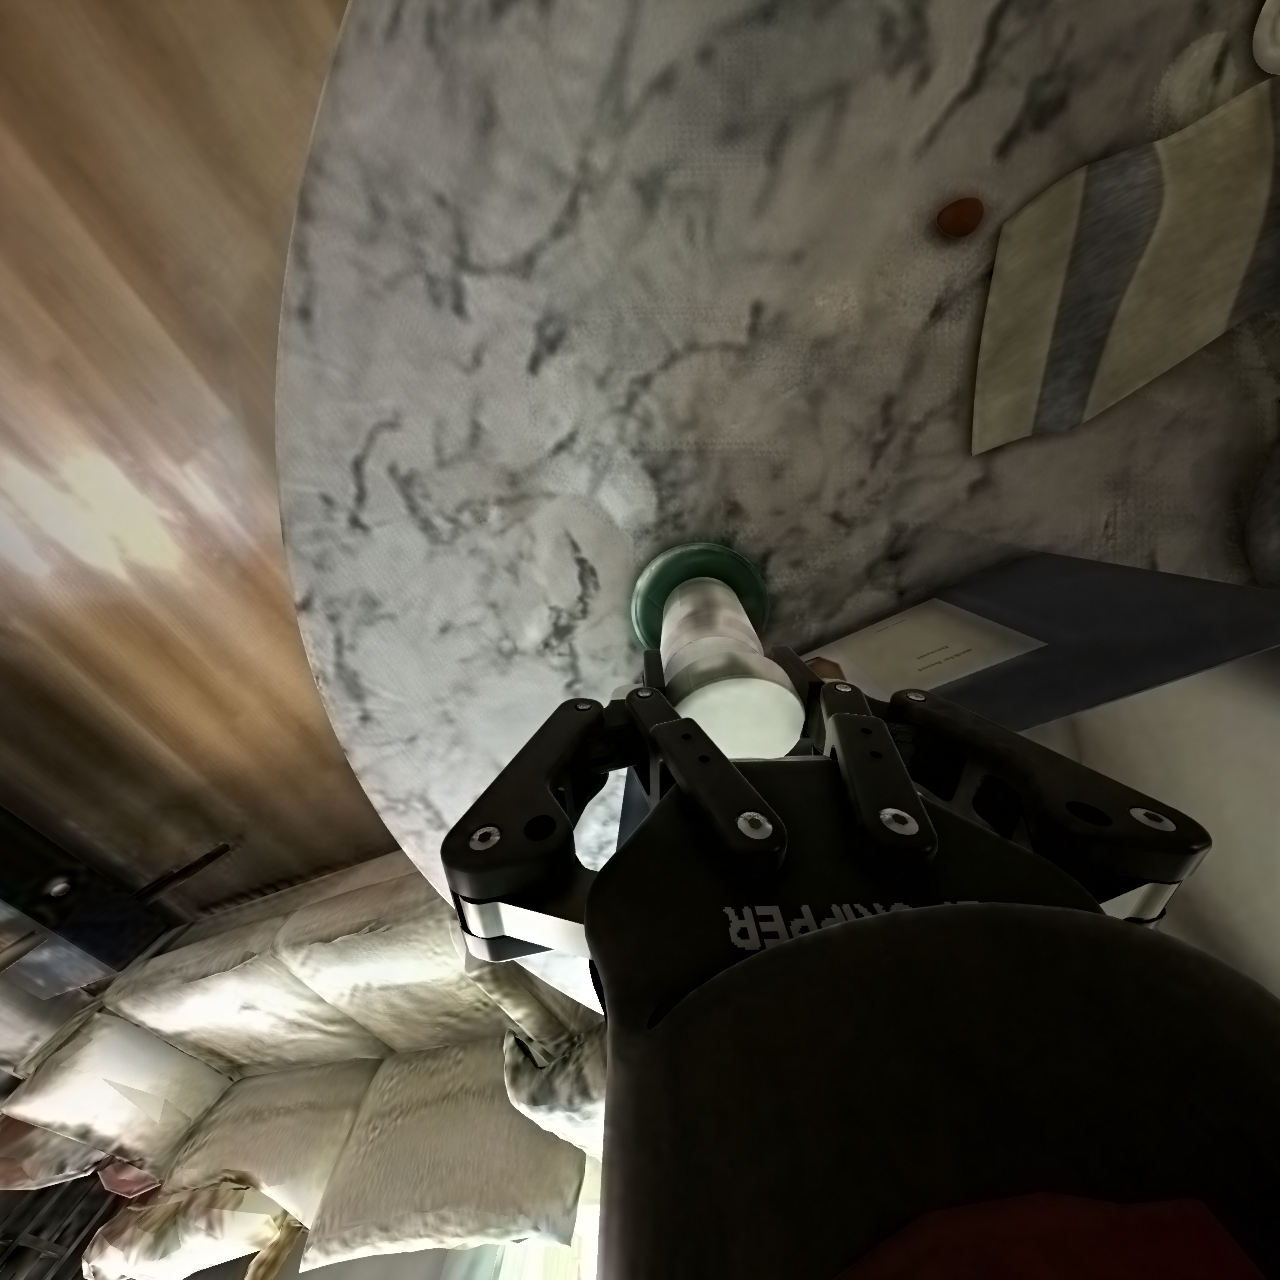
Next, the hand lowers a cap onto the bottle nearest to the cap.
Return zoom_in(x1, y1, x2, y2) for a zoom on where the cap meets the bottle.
zoom_in(610, 580, 830, 800)
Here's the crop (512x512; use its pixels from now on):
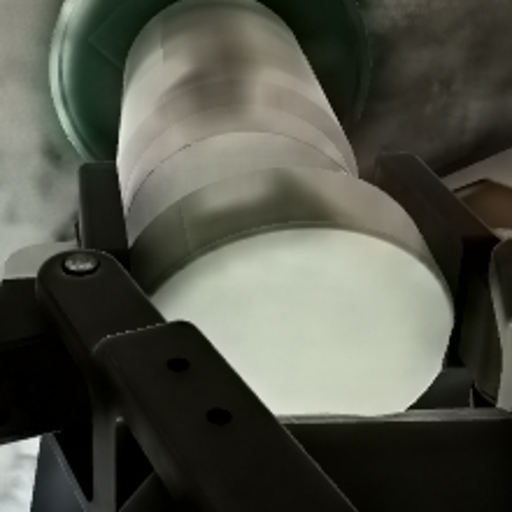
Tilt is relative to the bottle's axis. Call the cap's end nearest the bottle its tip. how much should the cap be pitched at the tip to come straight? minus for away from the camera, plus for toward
-11°
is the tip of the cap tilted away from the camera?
no
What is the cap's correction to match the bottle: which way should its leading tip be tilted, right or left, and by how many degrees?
Right, 3 degrees
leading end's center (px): [269, 292]
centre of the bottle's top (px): [244, 242]
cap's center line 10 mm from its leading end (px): [282, 337]
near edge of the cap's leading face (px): [247, 170]
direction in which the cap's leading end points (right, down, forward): [-0.02, -0.55, 0.84]
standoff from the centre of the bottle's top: 17.6 mm
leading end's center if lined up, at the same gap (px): [255, 296]
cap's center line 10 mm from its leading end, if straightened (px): [277, 328]
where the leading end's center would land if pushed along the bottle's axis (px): [257, 238]
